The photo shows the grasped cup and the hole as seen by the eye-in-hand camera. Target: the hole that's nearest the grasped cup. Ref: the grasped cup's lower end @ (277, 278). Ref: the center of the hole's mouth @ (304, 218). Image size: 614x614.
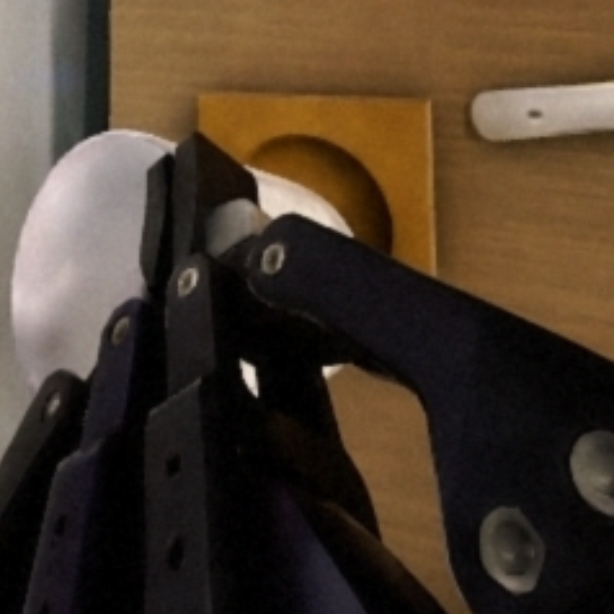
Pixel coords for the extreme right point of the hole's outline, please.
(394, 231)

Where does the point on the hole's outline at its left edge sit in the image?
(225, 207)

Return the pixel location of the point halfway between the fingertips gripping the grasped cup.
(201, 170)

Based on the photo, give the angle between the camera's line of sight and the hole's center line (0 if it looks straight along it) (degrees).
23°

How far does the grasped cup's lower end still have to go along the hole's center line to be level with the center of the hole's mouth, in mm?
Hard to tell from this far: probably 21 to 48 mm. A closer look would help.

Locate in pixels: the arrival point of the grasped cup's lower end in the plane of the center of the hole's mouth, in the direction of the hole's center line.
(307, 242)

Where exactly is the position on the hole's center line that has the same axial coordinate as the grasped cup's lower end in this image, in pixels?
(274, 250)

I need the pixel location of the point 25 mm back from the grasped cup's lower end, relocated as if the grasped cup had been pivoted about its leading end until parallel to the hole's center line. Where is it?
(252, 308)

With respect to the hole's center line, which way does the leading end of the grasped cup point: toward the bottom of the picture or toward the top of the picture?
down

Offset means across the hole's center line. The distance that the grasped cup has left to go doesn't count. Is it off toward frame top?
No

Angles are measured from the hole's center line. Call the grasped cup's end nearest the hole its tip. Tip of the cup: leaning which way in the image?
Right

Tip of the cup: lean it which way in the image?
Left
